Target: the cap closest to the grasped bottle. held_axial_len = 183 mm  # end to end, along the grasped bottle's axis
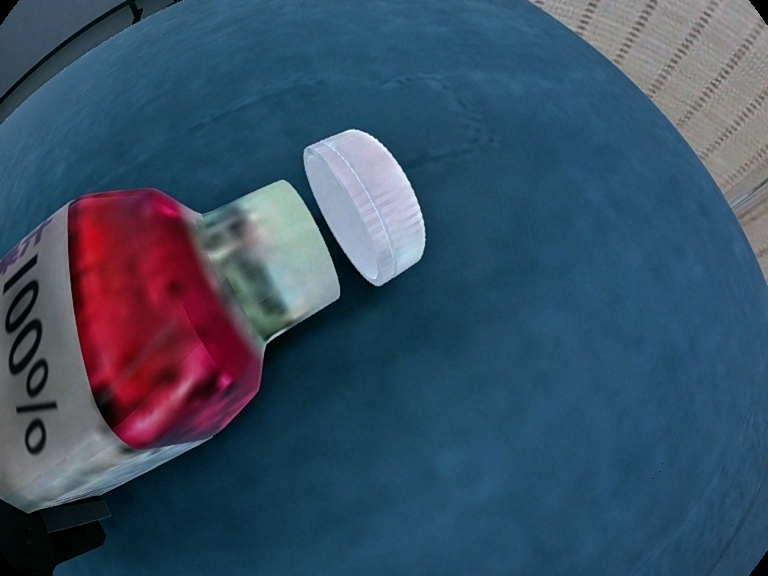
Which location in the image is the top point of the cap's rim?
(308, 157)
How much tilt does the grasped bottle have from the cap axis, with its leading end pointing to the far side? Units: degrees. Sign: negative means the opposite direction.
+7
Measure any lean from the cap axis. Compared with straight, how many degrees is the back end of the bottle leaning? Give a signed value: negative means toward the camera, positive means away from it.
-7°
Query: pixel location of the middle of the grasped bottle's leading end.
(306, 240)
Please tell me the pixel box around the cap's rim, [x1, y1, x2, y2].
[308, 155, 378, 279]
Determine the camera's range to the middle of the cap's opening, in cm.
8.1 cm
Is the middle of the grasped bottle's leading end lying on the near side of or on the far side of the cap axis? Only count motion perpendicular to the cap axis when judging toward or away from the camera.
far side
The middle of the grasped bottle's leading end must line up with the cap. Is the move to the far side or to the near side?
near side
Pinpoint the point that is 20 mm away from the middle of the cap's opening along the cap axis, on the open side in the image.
(269, 257)
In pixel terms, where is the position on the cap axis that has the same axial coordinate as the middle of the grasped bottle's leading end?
(305, 237)
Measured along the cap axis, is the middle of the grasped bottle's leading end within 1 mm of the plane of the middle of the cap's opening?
no
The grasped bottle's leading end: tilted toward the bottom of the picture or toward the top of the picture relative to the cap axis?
down
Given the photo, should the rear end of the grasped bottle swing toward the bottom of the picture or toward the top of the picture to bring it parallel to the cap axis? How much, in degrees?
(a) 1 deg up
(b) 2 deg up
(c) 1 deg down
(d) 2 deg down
d
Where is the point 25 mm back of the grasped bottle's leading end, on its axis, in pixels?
(218, 287)
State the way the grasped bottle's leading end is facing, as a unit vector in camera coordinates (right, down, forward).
[0.81, -0.47, 0.34]
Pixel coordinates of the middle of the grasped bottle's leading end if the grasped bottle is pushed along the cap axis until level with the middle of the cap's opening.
(340, 222)
